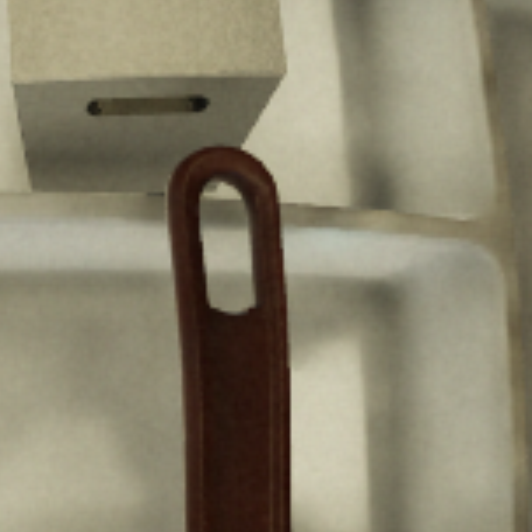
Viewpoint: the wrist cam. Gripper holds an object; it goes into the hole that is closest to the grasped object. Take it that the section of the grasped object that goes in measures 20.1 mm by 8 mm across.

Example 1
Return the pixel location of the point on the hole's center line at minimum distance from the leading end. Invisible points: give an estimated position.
(151, 148)
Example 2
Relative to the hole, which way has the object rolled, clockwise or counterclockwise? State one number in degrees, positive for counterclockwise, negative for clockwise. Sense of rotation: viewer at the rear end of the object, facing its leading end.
-8
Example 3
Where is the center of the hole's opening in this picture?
(147, 106)
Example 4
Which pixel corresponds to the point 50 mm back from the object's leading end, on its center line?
(235, 431)
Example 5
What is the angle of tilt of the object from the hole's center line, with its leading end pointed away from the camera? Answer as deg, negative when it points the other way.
0
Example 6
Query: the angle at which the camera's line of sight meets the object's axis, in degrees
74°
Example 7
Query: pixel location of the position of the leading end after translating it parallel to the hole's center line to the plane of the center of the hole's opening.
(214, 104)
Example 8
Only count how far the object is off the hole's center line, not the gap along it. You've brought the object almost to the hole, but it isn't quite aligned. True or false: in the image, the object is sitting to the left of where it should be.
False
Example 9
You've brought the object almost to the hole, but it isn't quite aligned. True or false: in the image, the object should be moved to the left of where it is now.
True
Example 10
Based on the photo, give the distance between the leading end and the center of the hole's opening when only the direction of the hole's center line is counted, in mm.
8 mm
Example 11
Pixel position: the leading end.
(218, 146)
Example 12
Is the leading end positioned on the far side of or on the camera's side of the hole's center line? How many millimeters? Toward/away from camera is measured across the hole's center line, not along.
far side, 2 mm
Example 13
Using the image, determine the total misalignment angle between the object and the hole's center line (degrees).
1°
